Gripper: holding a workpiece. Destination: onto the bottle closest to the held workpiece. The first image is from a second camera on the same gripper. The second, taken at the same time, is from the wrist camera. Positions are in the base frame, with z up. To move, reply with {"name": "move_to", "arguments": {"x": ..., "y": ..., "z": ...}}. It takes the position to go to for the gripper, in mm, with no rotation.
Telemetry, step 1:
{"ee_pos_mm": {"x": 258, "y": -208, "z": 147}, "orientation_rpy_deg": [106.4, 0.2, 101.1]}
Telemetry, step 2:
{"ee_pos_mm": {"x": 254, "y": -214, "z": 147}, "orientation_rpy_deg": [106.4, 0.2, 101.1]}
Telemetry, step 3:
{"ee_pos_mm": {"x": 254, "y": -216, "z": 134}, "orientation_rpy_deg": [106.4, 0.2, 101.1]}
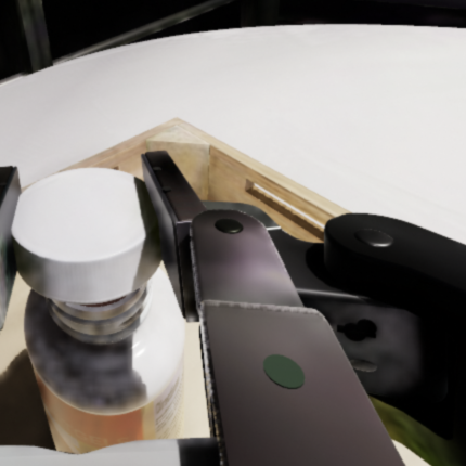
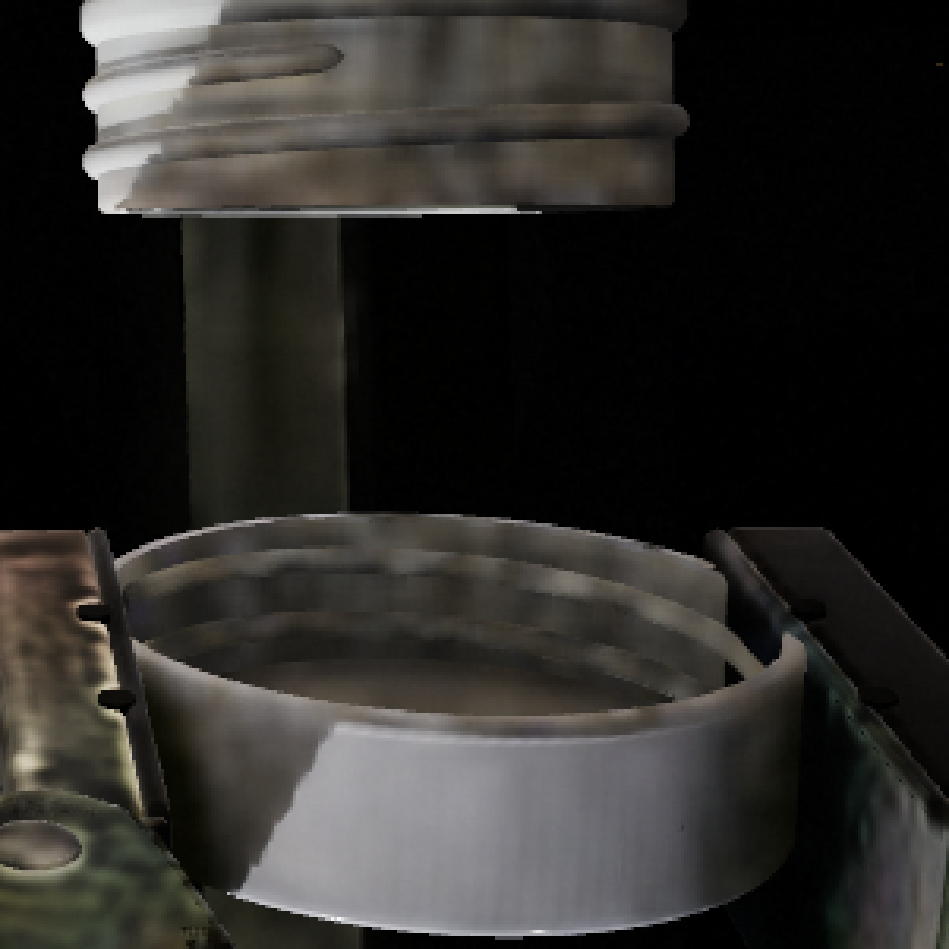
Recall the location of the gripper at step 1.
{"x": 258, "y": -208, "z": 147}
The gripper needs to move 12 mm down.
{"name": "move_to", "arguments": {"x": 254, "y": -216, "z": 122}}
